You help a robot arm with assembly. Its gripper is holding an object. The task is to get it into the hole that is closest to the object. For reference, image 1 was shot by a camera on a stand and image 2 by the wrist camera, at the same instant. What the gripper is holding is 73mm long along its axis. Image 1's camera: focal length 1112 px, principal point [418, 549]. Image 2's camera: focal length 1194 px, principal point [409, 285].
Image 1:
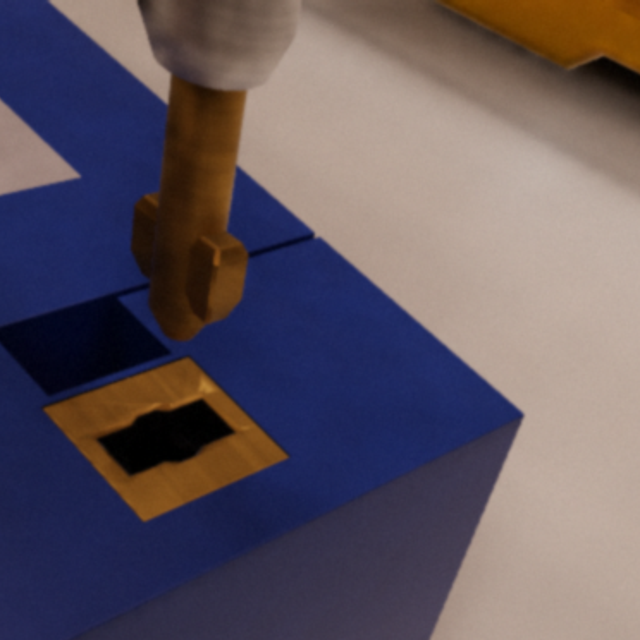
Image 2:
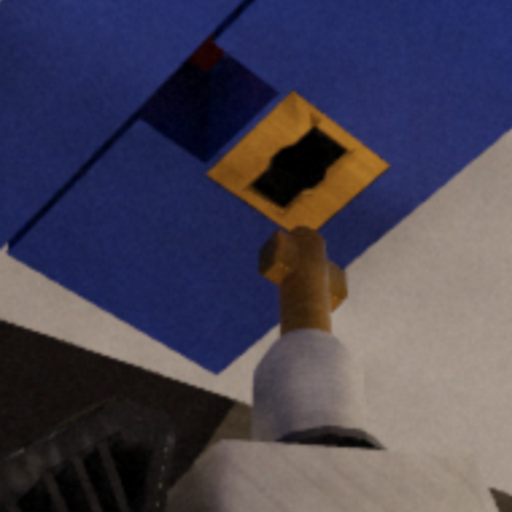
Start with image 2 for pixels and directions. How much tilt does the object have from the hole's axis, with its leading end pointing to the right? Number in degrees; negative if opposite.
0

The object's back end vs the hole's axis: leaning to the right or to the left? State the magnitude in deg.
0°

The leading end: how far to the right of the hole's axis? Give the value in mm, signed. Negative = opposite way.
0.1

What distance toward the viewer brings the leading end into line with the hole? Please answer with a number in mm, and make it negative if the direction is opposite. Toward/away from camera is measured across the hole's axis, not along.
0.5

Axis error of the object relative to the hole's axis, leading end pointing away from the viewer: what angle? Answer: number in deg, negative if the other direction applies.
5

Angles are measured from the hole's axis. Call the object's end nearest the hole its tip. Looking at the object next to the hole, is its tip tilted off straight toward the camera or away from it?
Its tip is tilted off away from the camera.
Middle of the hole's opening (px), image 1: [167, 432]
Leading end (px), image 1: [178, 333]
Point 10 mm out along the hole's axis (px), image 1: [175, 356]
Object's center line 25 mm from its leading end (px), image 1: [211, 67]
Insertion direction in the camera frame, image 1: [-0.24, 0.65, 0.72]
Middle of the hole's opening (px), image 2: [298, 170]
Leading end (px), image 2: [301, 234]
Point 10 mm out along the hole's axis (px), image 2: [300, 215]
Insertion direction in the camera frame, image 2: [-0.09, -0.66, 0.75]
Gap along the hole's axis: 13.2 mm
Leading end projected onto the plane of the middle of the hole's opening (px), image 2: [299, 173]
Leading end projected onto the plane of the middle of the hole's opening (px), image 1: [167, 435]

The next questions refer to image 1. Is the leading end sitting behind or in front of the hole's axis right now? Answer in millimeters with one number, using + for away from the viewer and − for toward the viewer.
-0.5
